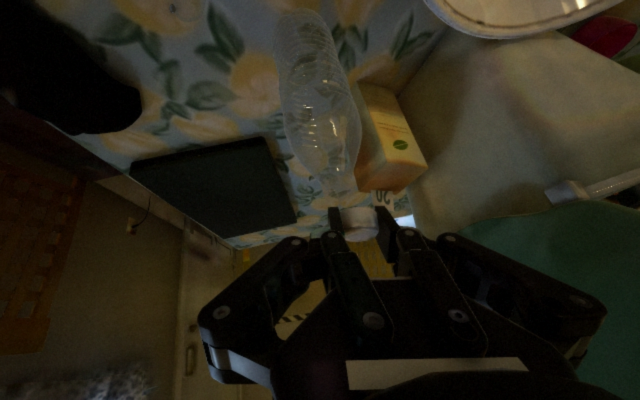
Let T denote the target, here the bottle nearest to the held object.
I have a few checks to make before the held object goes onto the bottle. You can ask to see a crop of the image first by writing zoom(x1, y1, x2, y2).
zoom(290, 160, 390, 260)
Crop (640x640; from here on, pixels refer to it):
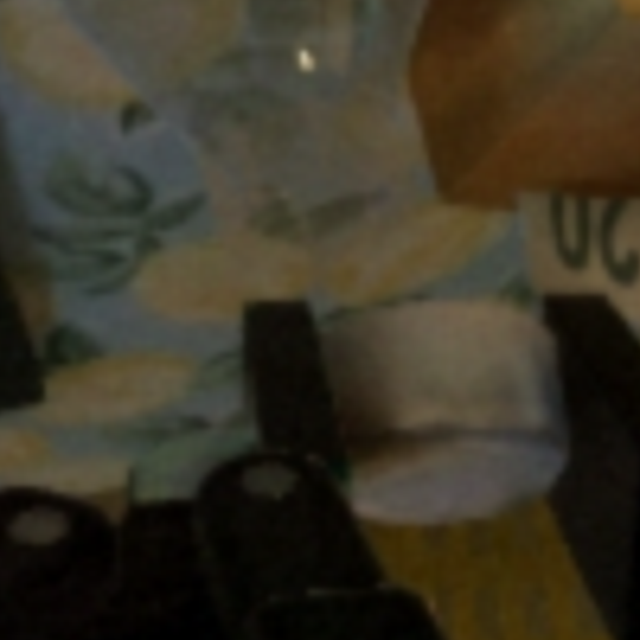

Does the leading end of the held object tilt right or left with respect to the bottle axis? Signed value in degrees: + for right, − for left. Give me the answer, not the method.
8

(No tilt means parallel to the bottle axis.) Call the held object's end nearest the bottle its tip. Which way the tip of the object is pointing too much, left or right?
It points too much to the right.

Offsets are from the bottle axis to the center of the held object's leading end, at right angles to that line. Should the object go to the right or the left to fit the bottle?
It should go to the left.

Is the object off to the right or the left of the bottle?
It's off to the right.

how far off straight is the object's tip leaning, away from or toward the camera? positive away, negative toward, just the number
+5°

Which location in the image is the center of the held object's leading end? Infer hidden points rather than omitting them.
(424, 357)

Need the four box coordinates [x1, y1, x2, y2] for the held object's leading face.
[292, 294, 557, 411]

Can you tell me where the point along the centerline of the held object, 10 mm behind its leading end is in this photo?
(434, 443)

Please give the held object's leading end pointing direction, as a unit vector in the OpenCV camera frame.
[-0.03, -0.87, 0.50]

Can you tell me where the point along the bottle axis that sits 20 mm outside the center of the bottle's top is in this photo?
(360, 388)

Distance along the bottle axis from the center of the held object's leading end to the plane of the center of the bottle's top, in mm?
18 mm

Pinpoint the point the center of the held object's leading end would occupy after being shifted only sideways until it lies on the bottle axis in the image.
(357, 373)

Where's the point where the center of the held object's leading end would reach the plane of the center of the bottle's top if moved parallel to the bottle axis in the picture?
(384, 210)
